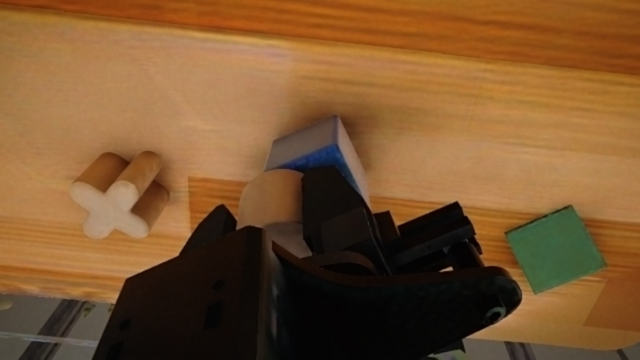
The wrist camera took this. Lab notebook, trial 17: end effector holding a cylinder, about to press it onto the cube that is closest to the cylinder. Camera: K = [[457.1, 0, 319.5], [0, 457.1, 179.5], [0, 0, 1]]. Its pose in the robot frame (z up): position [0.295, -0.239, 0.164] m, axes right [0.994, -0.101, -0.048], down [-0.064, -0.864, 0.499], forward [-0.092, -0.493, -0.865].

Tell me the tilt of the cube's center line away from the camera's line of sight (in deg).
32 degrees
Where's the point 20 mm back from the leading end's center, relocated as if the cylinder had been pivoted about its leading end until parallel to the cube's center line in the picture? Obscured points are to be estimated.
[274, 240]
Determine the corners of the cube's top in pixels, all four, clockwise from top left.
[259, 177], [336, 145], [372, 216], [299, 242]
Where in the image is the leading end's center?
[282, 204]
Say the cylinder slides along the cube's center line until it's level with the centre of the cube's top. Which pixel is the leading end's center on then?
[283, 201]
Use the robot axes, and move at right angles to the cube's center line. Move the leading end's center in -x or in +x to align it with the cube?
+x
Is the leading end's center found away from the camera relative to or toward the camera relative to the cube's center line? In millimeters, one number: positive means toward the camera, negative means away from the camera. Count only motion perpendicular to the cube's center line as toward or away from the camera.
-4
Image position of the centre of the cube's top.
[316, 197]
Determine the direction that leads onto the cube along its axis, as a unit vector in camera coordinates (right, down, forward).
[0.05, -0.50, 0.87]
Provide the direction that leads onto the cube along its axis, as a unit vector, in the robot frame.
[0.00, 0.00, -1.00]
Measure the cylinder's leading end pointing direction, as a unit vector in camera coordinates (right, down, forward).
[-0.08, -0.50, 0.86]
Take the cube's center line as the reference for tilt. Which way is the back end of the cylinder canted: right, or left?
It's canted right.
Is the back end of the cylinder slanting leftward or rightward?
It slants rightward.
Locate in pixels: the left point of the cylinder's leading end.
[239, 201]
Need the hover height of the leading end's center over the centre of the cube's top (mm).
2 mm
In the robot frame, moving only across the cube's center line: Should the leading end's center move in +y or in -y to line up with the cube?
+y
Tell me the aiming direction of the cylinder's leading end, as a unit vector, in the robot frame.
[-0.13, 0.02, -0.99]
